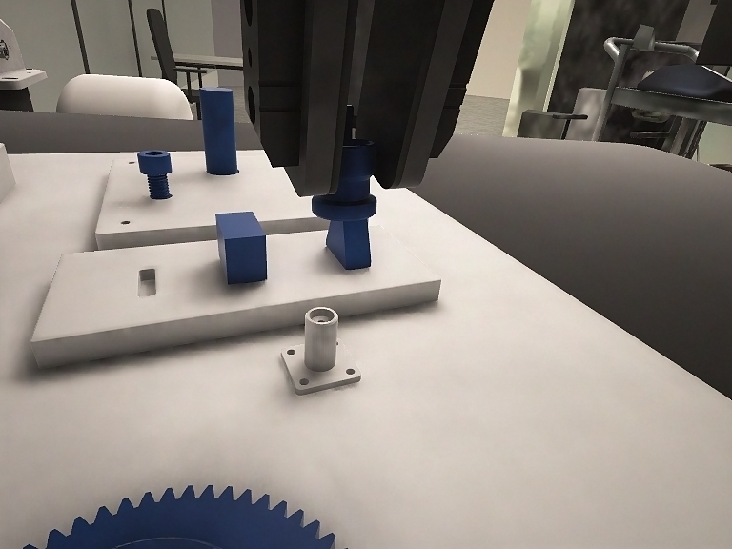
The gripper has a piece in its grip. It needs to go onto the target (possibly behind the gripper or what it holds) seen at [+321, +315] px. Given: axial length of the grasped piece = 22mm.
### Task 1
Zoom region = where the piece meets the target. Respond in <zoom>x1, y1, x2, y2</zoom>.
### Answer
<zoom>180, 50, 510, 380</zoom>
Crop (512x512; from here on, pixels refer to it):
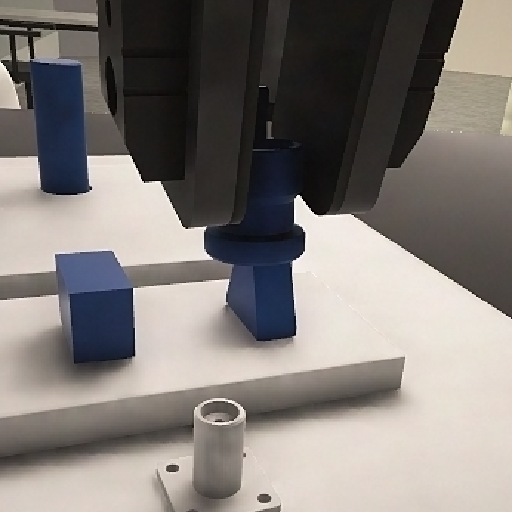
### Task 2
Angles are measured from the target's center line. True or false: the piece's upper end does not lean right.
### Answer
true
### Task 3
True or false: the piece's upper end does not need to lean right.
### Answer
false
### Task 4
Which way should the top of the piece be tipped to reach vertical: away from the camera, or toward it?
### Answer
toward
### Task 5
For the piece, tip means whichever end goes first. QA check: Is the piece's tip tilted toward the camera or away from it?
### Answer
The tip is tilted 4° toward the camera.
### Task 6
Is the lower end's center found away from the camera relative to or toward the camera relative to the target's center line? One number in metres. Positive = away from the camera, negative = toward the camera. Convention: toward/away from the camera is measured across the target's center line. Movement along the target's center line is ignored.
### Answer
0.0014
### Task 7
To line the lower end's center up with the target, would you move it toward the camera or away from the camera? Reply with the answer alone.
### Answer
toward
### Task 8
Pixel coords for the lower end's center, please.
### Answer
[254, 251]
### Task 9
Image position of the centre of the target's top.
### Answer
[219, 411]
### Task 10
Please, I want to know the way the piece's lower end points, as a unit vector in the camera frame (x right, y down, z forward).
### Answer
[-0.02, 0.91, 0.41]
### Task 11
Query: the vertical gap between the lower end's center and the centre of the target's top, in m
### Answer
0.0269
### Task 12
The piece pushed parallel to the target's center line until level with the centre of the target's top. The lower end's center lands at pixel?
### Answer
[246, 407]
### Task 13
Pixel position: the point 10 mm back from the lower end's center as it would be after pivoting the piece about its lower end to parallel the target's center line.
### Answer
[258, 183]
